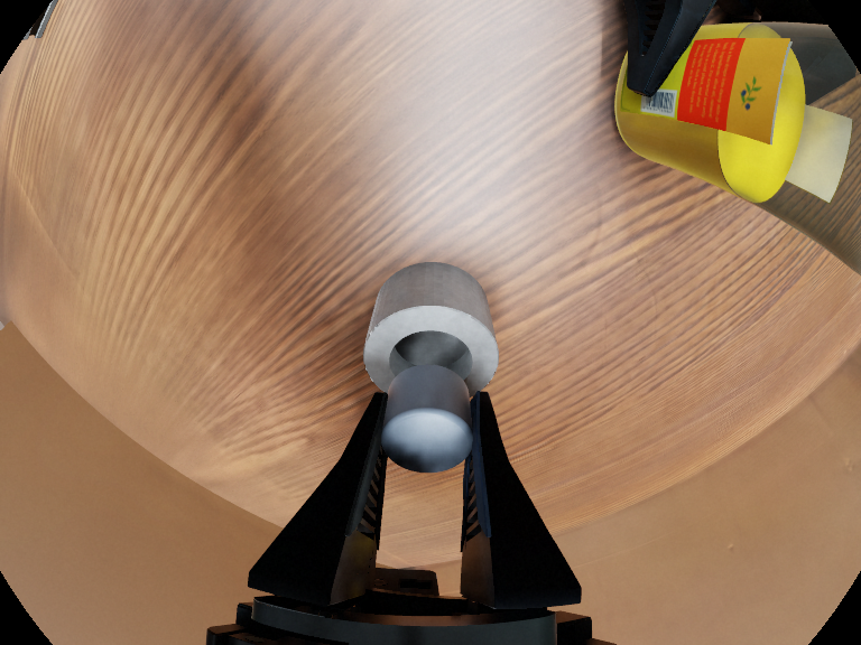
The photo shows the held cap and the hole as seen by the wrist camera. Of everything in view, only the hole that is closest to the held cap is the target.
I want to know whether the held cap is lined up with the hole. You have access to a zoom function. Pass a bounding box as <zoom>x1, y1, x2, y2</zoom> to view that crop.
<zoom>320, 310, 540, 530</zoom>
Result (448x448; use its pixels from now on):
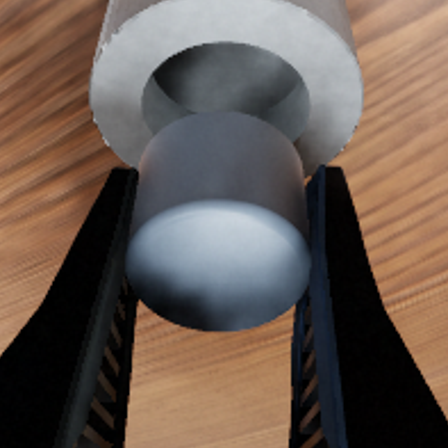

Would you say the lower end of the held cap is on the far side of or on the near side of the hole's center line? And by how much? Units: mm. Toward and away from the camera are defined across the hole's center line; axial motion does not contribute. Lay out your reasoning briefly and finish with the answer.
Leading end at (220, 180), hole at (225, 109)
Gap along the axis ≈ 20.6 mm
Pushed straight in, it lands at (222, 108)
Its miss has a component of 1.0 px to the near side
Scale that way ≈ 3.39 px/mm
Offset = 1.0 / 3.39 = 0.3 mm
Answer: Near side, 0.3 mm

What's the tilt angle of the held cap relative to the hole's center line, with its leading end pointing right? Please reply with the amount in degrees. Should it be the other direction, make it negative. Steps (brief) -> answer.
Leading end at (220, 180)
20 mm back along its center line: (218, 251)
If it were straight, that would be at (218, 265)
The difference has a component of 0.1 px right
At about 5.77 px/mm, that's 0.1 / 5.77 = 0.0 mm
Its tail end leans asin(0.0 / 20) = 0° that way
Answer: 0

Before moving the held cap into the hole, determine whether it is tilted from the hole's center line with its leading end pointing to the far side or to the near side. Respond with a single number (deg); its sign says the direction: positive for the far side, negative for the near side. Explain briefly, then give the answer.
Leading end at (220, 180)
20 mm back along its center line: (218, 251)
If it were straight, that would be at (218, 265)
The difference has a component of 11.8 px to the near side
At about 3.25 px/mm, that's 11.8 / 3.25 = 3.6 mm
Its tail end leans asin(3.6 / 20) = 10° that way, so its leading end points to the far side
Answer: 10

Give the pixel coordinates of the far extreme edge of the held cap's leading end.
(219, 240)

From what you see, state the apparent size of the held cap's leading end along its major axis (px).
164 px

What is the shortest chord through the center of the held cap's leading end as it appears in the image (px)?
129 px

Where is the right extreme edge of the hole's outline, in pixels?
(310, 110)

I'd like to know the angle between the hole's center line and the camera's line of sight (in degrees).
43°
